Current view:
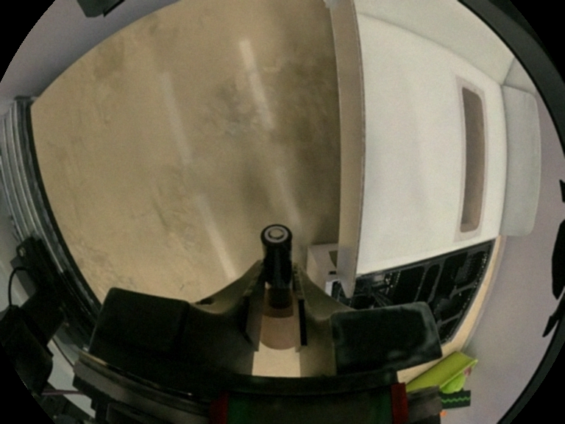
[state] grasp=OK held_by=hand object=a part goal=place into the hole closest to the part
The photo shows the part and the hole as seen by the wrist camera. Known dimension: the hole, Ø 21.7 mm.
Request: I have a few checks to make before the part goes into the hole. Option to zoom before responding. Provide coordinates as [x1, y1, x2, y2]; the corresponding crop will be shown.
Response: [200, 210, 320, 330]
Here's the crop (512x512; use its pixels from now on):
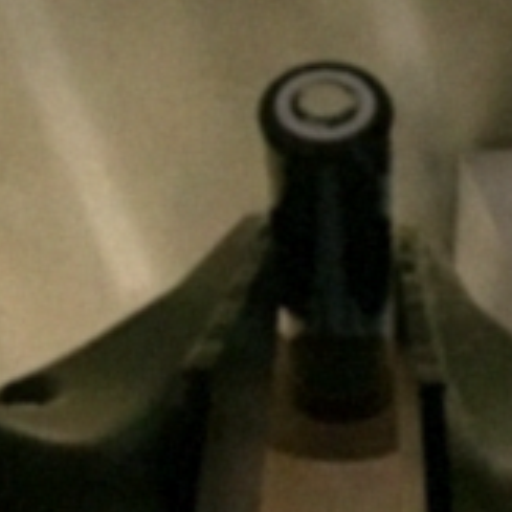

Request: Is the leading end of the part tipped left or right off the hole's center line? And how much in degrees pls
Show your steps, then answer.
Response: Leading end at (338, 357)
50 mm back along its center line: (330, 179)
If it were straight, that would be at (332, 111)
The difference has a component of 3.7 px left
At about 6.6 px/mm, that's 3.7 / 6.6 = 0.6 mm
Its tail end leans asin(0.6 / 50) = 1° that way, so its leading end points right
So: Right, 1 deg

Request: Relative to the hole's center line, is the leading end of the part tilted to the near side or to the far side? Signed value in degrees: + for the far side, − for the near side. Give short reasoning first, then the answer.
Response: If it were straight, the part would be seen about 51° from end-on
It's seen about 31° from end-on
Its tail end leans 51 - 31 = 20° to the near side, so its leading end points to the far side
So: 20
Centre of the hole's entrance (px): (340, 385)
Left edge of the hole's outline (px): (282, 386)
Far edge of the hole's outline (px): (339, 350)
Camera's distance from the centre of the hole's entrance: 17.6 cm
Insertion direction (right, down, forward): [0.01, 0.96, 0.29]
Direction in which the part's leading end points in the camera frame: [0.01, 0.79, 0.61]
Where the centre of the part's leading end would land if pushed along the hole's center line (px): (339, 383)
